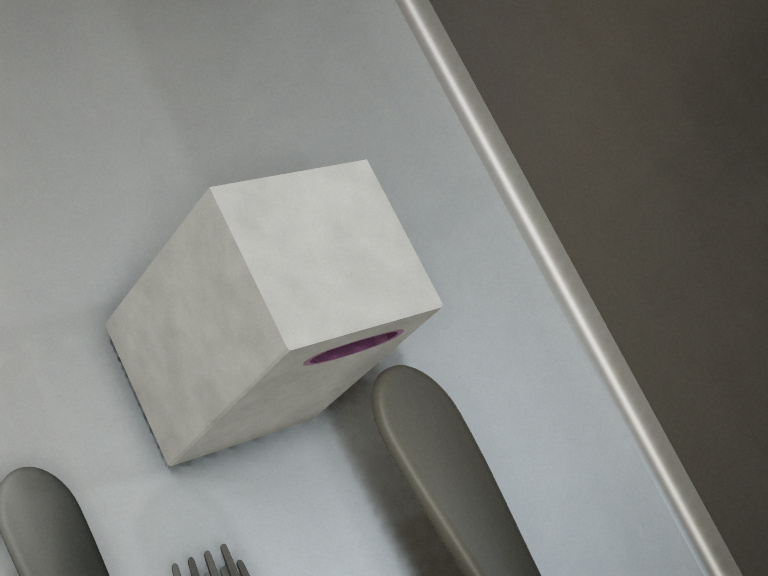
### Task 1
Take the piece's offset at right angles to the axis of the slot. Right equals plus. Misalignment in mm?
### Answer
4 mm

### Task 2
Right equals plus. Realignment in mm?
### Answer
-4 mm

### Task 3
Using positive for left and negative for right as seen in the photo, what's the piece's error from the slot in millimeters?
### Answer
-4 mm
